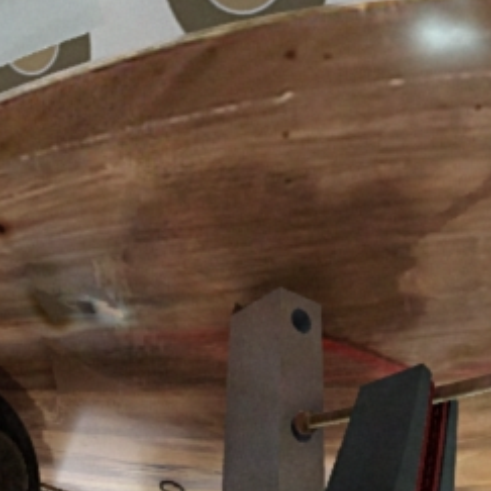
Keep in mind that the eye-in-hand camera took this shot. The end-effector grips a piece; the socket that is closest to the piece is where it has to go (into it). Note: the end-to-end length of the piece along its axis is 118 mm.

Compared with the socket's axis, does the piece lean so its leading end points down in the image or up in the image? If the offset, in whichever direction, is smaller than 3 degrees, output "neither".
up

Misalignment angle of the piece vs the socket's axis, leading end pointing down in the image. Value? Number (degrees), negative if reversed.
-4
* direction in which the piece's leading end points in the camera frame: [-0.66, 0.29, 0.70]
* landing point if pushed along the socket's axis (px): [300, 423]
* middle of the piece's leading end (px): [301, 423]

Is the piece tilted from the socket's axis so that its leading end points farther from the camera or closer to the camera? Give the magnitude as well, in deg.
farther, 1 degree
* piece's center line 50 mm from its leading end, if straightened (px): [415, 386]
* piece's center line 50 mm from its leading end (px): [416, 399]
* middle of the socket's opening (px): [301, 428]
